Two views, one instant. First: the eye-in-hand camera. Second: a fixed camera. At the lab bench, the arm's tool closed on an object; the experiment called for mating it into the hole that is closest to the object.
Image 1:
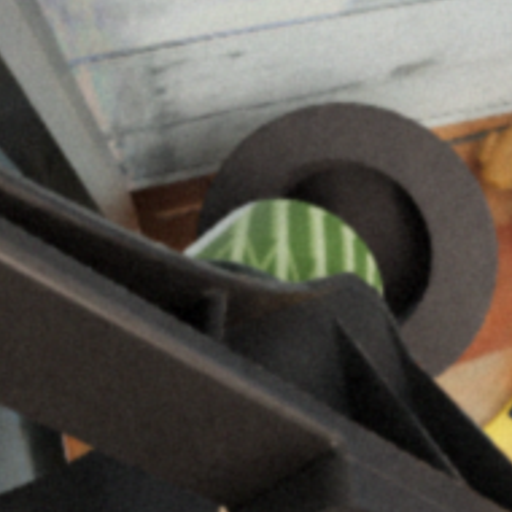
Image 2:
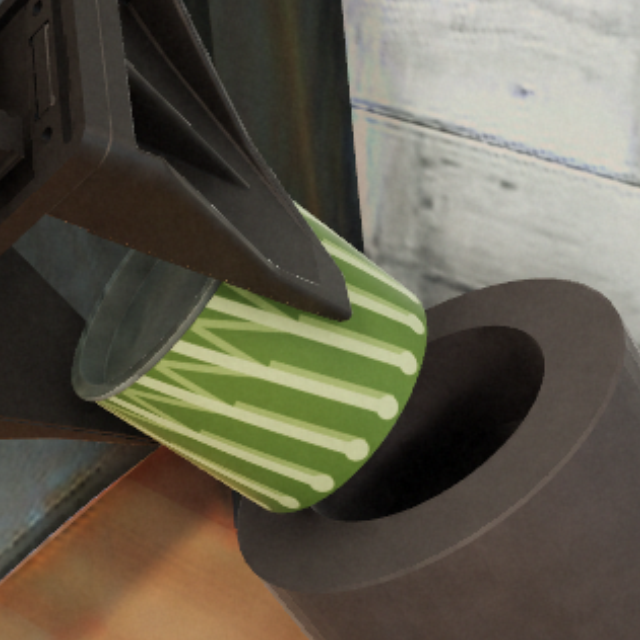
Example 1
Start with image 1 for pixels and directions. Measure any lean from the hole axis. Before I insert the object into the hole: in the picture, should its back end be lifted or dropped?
Lifted
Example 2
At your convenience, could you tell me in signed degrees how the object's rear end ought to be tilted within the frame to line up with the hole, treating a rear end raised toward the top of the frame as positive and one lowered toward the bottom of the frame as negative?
+17°
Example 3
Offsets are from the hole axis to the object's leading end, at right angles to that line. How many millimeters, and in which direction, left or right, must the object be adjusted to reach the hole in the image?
12.7 mm, right
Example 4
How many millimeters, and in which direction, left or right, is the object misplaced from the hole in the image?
12.7 mm, left
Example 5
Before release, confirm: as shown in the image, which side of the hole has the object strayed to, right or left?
Left
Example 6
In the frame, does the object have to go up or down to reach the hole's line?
It has to go up in the frame.
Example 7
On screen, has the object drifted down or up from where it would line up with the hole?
Down
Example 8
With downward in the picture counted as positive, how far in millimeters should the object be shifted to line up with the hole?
-11.2 mm
